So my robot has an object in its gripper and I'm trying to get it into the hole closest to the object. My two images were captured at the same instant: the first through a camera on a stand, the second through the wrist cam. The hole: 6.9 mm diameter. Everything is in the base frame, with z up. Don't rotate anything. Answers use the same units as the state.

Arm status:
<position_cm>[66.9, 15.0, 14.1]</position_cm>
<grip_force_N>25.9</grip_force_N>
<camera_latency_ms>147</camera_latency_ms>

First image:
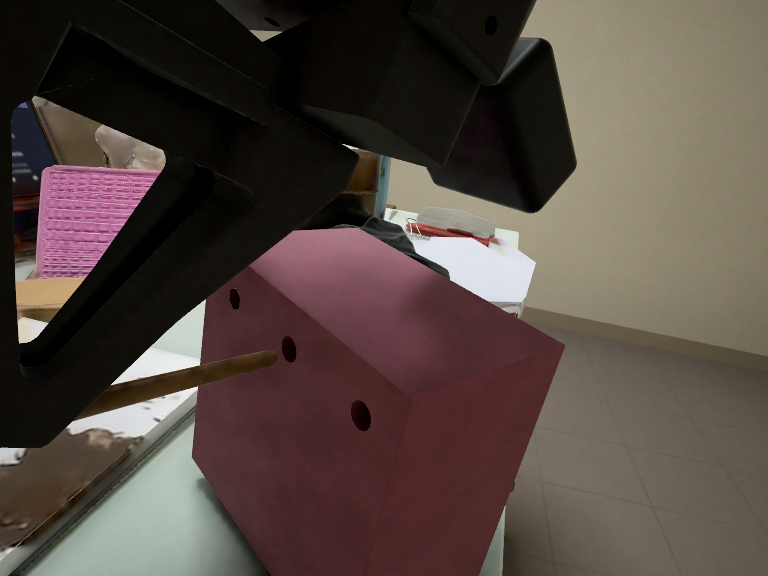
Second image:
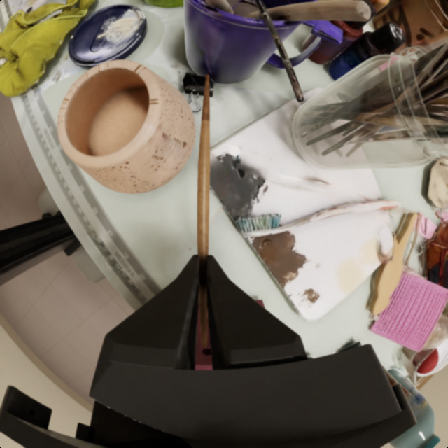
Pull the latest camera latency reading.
147 ms

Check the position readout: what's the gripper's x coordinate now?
66.9
